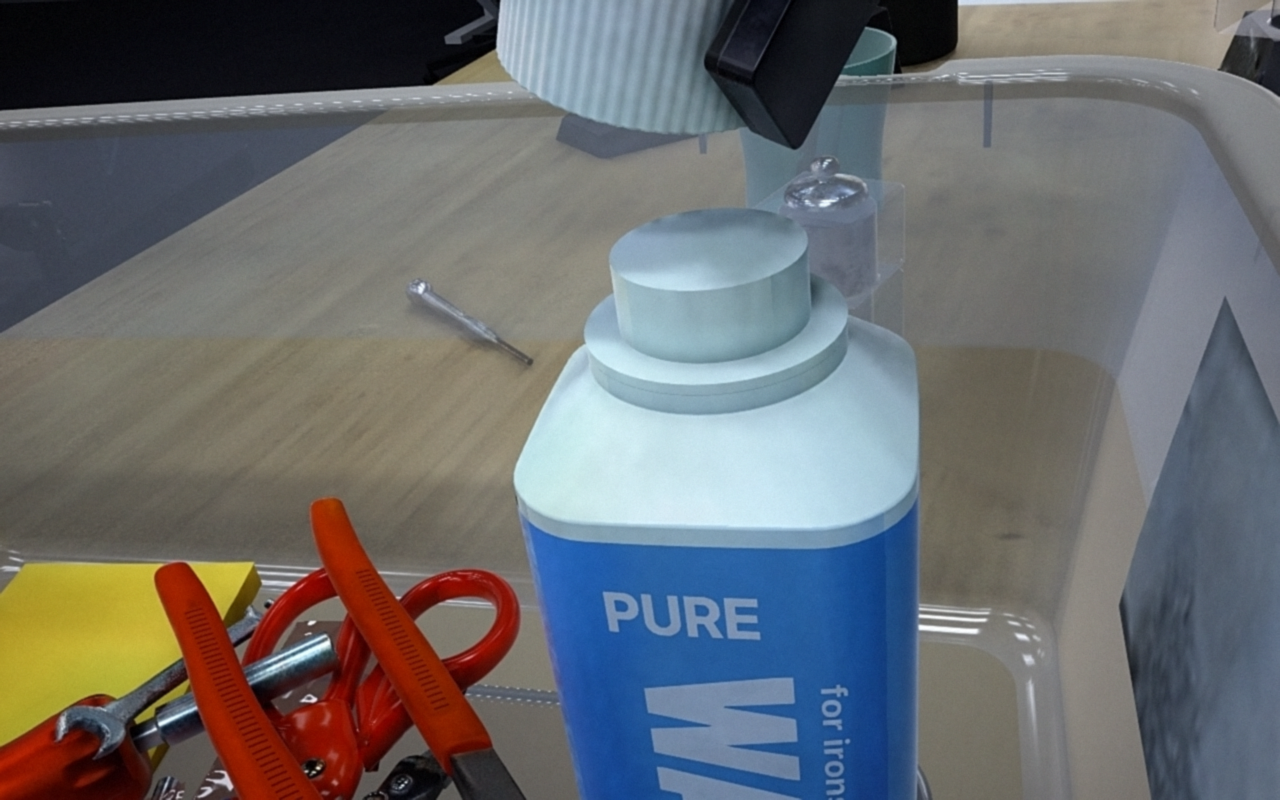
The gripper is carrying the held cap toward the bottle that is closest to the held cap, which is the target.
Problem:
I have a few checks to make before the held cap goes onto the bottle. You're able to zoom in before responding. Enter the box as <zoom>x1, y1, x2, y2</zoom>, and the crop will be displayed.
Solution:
<zoom>380, 0, 890, 510</zoom>
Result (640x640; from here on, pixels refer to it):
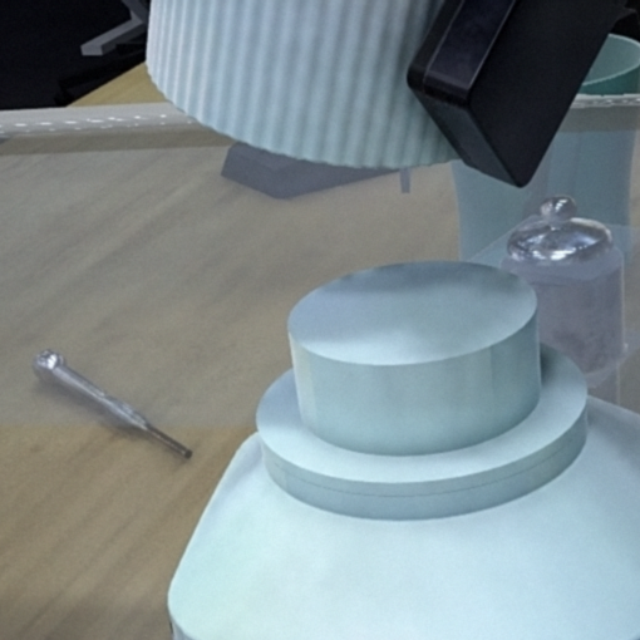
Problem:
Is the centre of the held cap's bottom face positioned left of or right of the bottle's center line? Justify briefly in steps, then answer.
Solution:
Lower end at [328, 84], bottle at [411, 308]
Gap along the axis ≈ 22.7 mm
Pushed straight on, it lands at [350, 274]
Its miss has a component of 56.1 px left
Scale that way ≈ 8.63 px/mm
Offset = 56.1 / 8.63 = 6.5 mm
Answer: left
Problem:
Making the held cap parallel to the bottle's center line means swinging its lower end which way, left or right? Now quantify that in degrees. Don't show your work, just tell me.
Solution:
15° right
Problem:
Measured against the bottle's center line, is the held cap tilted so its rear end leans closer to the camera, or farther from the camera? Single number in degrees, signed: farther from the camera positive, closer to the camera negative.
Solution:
-9
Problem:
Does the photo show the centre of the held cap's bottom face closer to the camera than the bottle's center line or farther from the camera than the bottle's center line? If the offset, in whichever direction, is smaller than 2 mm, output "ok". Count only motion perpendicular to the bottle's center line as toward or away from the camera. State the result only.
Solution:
farther
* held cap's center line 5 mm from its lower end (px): [335, 41]
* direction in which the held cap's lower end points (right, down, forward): [-0.15, 0.77, 0.62]
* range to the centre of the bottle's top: 16.4 cm
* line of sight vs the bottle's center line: 66°
